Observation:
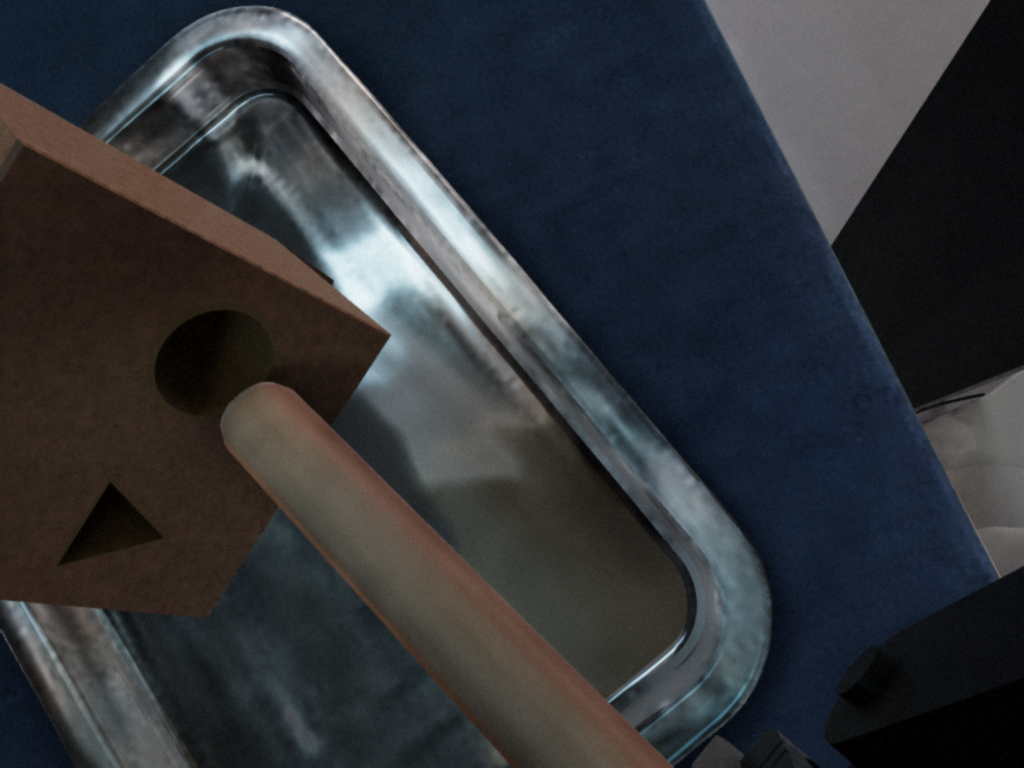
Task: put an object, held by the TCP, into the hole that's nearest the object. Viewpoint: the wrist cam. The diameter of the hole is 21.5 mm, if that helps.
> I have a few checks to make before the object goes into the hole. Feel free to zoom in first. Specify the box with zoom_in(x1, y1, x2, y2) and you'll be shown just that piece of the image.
zoom_in(0, 190, 410, 600)
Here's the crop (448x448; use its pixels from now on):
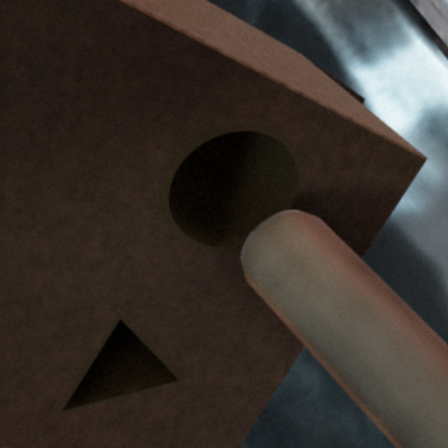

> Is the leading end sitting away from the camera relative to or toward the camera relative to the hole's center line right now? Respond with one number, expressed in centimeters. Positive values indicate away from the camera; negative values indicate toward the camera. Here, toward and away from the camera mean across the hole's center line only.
0.79

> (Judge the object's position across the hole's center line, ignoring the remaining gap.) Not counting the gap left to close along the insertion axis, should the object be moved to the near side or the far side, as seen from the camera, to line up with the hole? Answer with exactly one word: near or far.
near

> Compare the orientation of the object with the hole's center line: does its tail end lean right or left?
right

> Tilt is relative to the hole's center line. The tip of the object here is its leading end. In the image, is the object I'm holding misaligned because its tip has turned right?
No

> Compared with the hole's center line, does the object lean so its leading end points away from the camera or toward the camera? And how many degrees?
toward, 14 degrees

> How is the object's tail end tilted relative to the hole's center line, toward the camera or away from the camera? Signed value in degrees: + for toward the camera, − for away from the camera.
-14

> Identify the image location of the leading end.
[270, 235]

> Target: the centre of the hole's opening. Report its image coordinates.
[236, 190]

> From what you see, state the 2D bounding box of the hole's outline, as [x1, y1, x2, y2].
[169, 131, 298, 246]

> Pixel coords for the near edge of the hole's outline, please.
[199, 145]

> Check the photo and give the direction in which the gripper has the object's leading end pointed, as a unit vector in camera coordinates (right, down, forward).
[-0.70, -0.57, 0.43]

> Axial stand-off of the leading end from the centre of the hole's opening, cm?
0.49 cm

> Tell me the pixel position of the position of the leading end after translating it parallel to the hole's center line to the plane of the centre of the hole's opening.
[259, 221]
